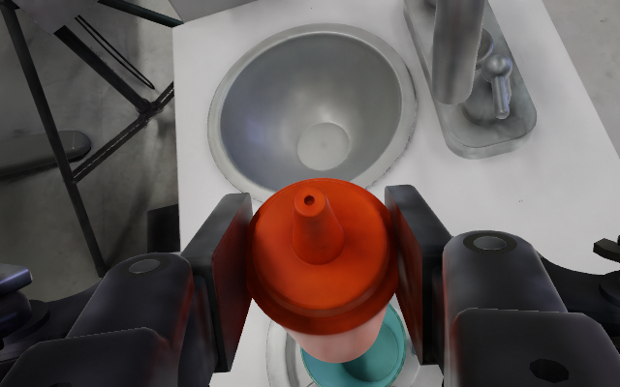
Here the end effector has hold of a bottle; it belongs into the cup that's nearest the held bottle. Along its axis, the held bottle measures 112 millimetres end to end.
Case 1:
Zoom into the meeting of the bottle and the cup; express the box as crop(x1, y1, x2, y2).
crop(210, 47, 550, 387)
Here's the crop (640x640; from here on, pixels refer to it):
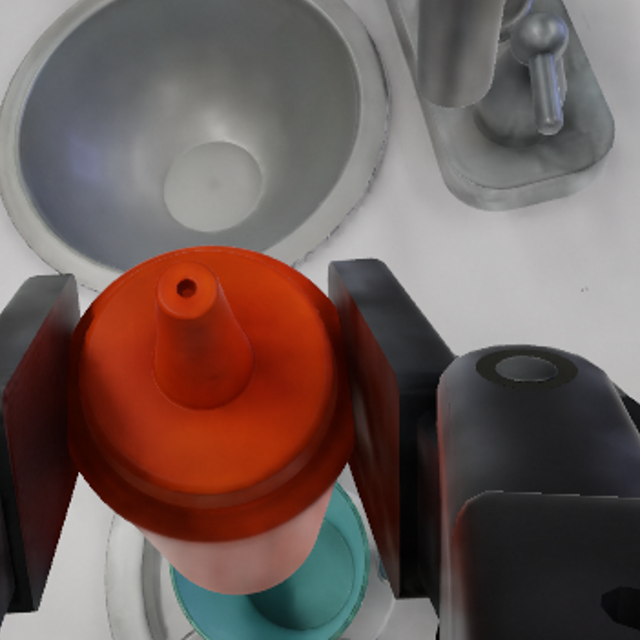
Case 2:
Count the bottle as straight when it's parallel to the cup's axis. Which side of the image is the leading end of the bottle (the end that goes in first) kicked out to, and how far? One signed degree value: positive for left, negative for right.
8°
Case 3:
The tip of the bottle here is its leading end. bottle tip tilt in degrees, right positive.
-8
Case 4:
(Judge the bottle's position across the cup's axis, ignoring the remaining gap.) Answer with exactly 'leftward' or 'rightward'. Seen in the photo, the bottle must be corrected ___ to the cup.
rightward
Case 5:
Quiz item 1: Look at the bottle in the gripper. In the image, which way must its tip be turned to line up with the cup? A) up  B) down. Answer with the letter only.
A
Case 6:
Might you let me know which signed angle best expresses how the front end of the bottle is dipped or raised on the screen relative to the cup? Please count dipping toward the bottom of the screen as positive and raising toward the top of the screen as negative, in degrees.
+2°
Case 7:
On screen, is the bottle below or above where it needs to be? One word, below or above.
above
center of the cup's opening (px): (266, 554)
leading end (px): (235, 504)
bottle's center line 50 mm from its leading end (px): (223, 450)
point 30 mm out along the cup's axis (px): (246, 544)
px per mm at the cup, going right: 4.1
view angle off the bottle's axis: 9°
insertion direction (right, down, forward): [0.22, 0.37, 0.90]
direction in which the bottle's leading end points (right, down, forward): [0.09, 0.41, 0.91]
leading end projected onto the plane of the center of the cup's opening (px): (262, 523)
